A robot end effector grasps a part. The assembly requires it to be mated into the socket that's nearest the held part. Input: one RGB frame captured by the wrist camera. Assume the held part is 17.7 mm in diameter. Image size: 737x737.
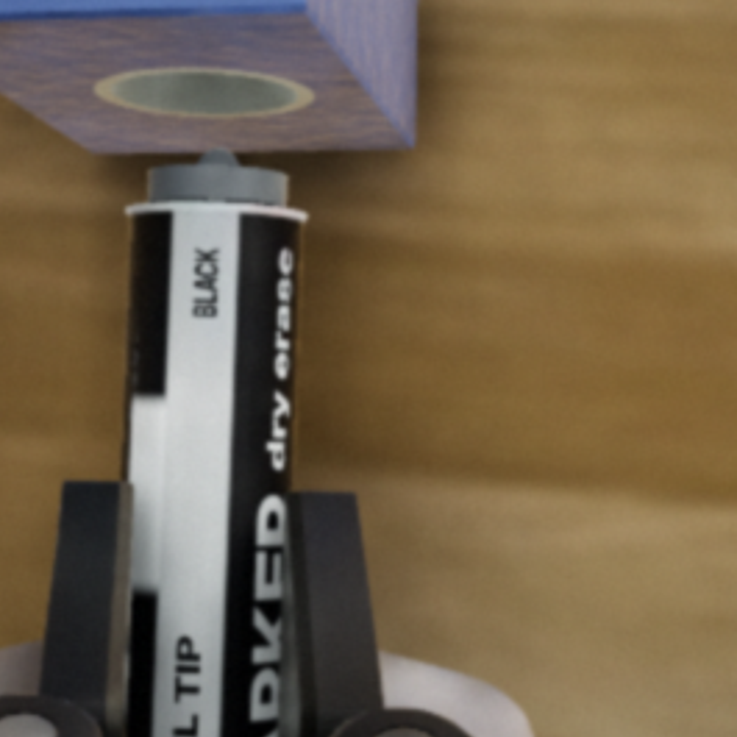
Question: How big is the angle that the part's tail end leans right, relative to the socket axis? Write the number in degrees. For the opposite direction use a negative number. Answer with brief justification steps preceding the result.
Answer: Leading end at (218, 148)
50 mm back along its center line: (198, 668)
If it were straight, that would be at (200, 671)
The difference has a component of 1.8 px left
At about 10.61 px/mm, that's 1.8 / 10.61 = 0.2 mm
Its tail end leans asin(0.2 / 50) = 0° that way
Answer: 0

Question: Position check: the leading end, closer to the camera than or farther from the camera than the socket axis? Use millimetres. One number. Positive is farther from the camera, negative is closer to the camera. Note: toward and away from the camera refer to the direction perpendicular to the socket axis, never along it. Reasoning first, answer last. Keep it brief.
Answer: Leading end at (218, 148), socket at (204, 93)
Gap along the axis ≈ 6.8 mm
Pushed straight in, it lands at (221, 80)
Its miss has a component of 14.0 px closer to the camera
Scale that way ≈ 2.22 px/mm
Offset = 14.0 / 2.22 = 6.3 mm
Answer: -6.3
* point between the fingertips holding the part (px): (203, 584)
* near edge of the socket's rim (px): (204, 72)
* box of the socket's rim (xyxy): [110, 72, 298, 113]
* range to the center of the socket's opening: 21.5 cm
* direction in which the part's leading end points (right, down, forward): [0.03, -0.99, 0.14]
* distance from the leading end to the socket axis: 6.5 mm
